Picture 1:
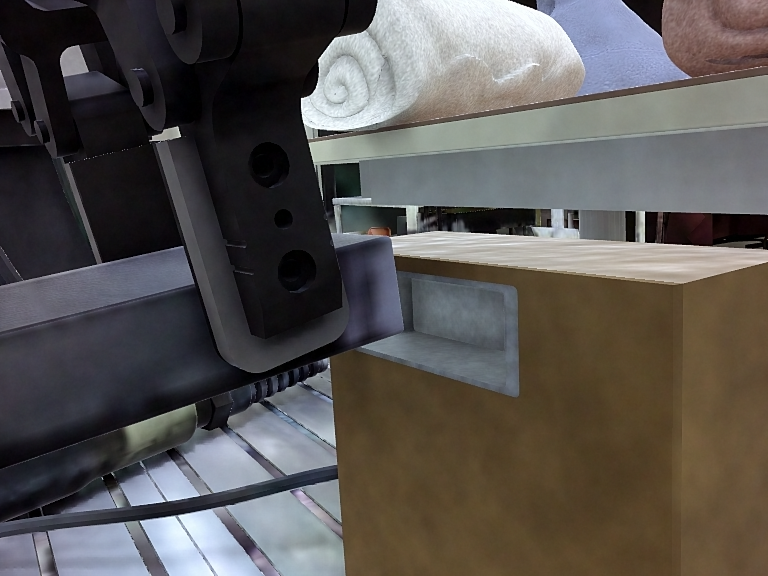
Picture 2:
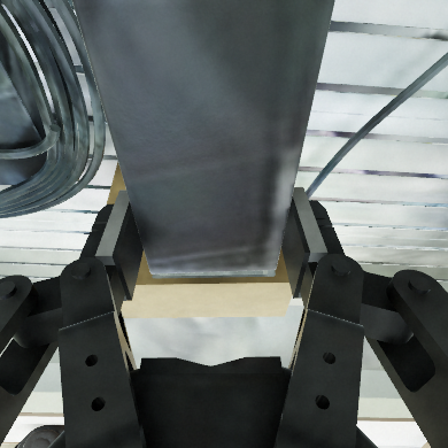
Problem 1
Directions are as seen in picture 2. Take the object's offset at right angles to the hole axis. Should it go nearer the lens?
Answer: No
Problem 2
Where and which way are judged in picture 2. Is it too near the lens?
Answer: Yes
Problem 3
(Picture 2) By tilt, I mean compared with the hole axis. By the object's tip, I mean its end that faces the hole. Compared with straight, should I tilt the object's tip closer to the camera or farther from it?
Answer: Farther from the camera.
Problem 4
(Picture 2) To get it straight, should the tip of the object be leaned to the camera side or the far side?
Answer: Lean it 6° to the far side.
